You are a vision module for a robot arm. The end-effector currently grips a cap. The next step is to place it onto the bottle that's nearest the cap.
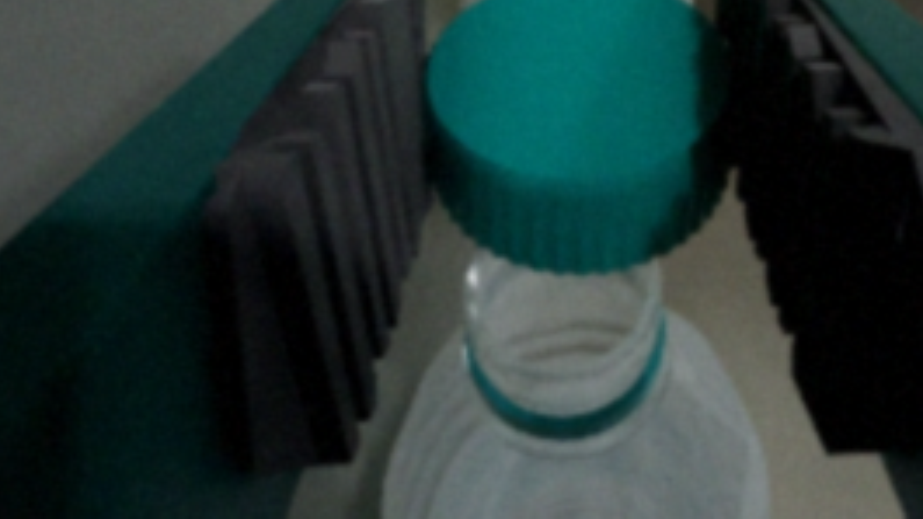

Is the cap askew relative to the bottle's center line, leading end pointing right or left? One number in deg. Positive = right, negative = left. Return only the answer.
0

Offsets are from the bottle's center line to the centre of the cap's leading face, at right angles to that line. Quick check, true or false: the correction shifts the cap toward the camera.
False

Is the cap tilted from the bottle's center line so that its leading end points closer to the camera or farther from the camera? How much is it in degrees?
Farther, 1 degree

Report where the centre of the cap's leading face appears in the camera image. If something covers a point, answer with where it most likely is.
(581, 143)

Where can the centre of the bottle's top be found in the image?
(562, 279)

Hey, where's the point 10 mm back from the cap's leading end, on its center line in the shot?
(580, 74)

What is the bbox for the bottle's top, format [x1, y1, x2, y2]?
[462, 198, 661, 378]

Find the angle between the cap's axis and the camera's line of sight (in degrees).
42 degrees

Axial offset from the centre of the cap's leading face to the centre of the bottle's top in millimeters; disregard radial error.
33.3 mm

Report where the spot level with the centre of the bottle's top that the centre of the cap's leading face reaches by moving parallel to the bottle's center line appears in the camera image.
(588, 312)

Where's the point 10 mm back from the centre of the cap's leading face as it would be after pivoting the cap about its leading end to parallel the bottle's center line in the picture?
(579, 73)

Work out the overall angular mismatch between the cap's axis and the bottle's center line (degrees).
1 degree
